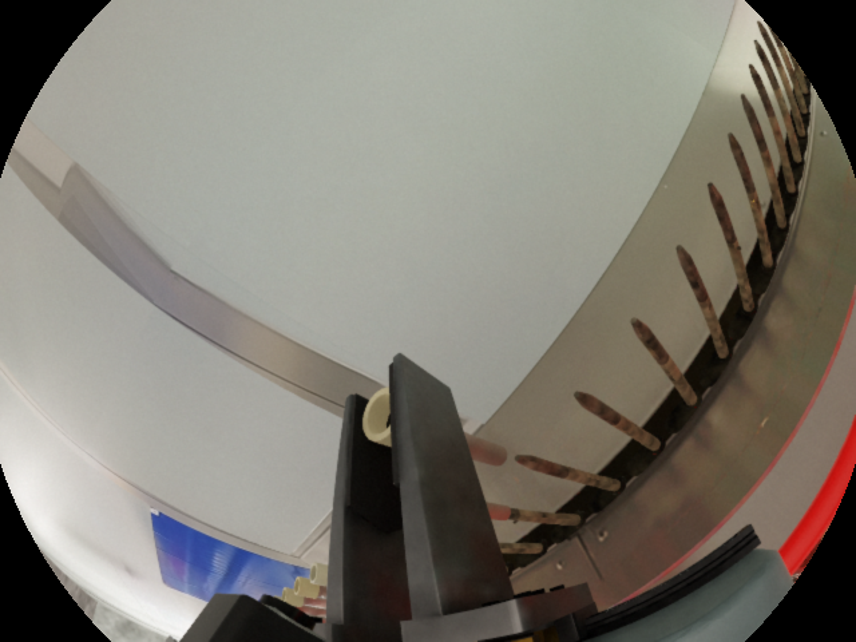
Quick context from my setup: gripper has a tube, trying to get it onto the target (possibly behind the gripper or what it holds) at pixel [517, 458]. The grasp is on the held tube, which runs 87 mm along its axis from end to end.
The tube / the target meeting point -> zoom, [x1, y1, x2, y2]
[430, 380, 570, 520]
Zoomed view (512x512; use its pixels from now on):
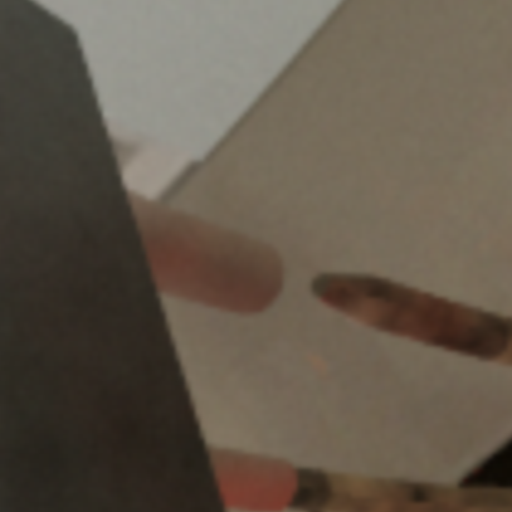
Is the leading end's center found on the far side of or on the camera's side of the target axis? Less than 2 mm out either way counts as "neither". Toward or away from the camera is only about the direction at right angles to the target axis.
neither
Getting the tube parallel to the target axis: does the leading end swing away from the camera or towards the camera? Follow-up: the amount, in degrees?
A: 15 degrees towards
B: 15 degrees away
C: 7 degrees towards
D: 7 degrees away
A
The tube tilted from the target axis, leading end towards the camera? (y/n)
no
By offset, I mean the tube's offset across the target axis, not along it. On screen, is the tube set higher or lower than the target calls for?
lower
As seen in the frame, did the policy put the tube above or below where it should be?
Below
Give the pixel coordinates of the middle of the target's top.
[320, 285]
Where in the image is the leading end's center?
[250, 277]
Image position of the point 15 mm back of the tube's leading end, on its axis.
[199, 261]
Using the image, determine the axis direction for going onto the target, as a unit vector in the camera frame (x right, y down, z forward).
[0.81, 0.47, 0.36]
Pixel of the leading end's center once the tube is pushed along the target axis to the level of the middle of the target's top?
[313, 296]
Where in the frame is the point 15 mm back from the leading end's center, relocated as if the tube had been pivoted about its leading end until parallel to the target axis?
[180, 254]
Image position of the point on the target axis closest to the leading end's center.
[258, 265]
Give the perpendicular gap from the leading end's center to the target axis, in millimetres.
2.2
